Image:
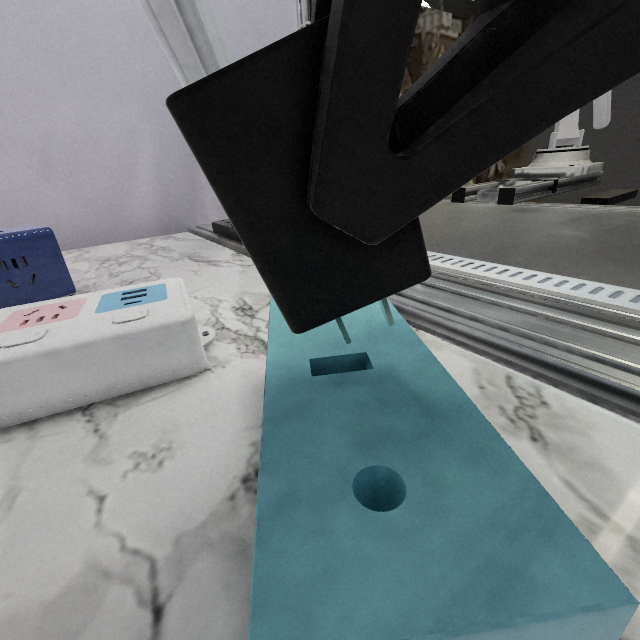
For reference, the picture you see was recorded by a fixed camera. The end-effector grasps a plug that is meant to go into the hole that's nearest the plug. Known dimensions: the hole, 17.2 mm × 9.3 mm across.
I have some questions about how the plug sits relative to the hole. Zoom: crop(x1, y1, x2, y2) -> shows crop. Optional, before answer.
crop(250, 180, 470, 400)
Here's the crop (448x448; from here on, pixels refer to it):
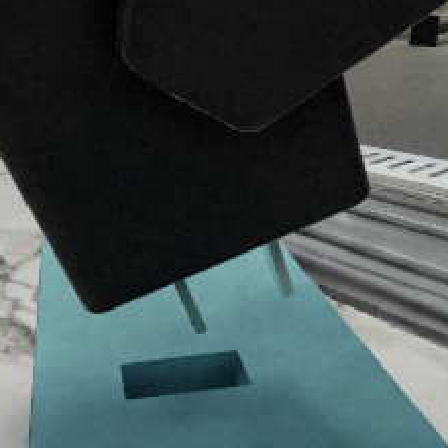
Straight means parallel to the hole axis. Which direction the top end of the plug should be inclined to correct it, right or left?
It should be inclined to the right.
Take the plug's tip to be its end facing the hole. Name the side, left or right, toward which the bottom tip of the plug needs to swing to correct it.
left
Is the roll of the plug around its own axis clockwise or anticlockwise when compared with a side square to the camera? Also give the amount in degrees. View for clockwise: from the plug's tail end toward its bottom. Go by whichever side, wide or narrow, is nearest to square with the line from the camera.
Anticlockwise, 3 deg
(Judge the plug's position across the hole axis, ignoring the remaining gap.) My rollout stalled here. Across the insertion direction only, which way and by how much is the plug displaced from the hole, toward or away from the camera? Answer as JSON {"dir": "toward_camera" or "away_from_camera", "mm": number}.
{"dir": "away_from_camera", "mm": 3}
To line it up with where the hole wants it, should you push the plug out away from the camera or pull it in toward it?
Pull in
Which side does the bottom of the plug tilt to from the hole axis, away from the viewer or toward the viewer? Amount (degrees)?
Away, 11 deg
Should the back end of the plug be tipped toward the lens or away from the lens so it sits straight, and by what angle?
Away from the lens, 11°
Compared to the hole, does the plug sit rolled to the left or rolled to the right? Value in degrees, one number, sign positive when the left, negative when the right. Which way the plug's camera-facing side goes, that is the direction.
-1
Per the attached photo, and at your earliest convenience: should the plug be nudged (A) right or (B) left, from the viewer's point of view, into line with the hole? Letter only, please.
B
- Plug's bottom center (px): (242, 308)
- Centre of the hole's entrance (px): (184, 374)
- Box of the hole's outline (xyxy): [120, 350, 252, 400]
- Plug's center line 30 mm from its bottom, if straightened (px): (239, 84)
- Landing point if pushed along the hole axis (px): (243, 360)
